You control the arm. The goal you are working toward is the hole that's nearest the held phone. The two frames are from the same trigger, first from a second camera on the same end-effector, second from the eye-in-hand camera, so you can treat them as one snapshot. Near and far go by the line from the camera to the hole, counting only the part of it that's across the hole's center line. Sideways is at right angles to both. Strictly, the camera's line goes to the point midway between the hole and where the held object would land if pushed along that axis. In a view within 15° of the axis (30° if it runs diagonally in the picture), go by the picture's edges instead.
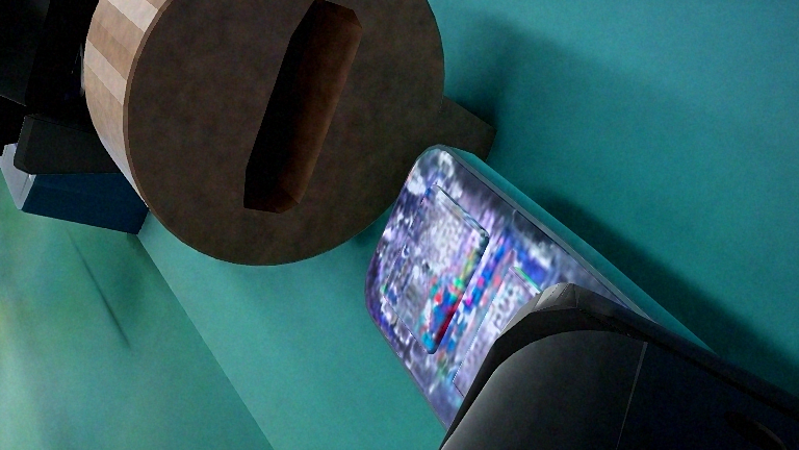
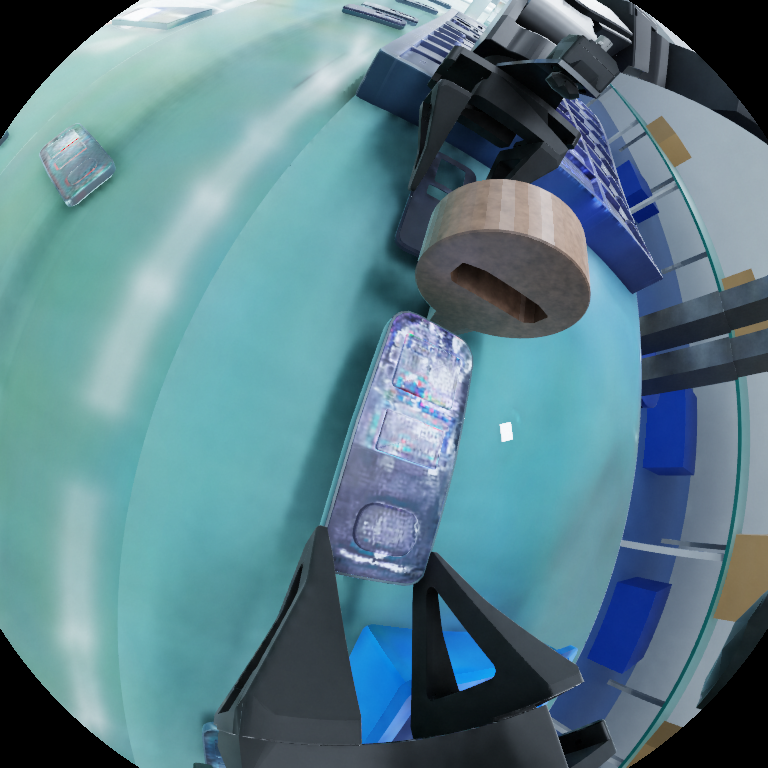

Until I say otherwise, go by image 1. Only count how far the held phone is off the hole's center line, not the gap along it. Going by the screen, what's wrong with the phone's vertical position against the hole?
It's low

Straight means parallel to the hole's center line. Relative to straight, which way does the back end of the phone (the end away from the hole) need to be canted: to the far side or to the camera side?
Far side

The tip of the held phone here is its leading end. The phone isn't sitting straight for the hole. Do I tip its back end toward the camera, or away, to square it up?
Away

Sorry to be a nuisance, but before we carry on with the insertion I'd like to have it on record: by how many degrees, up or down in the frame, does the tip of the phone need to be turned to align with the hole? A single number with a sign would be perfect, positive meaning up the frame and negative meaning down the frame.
-5°

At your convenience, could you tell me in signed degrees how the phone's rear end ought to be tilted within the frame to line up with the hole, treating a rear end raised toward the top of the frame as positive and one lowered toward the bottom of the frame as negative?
+5°

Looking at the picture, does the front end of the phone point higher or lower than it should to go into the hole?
higher

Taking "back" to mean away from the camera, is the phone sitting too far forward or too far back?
too far back
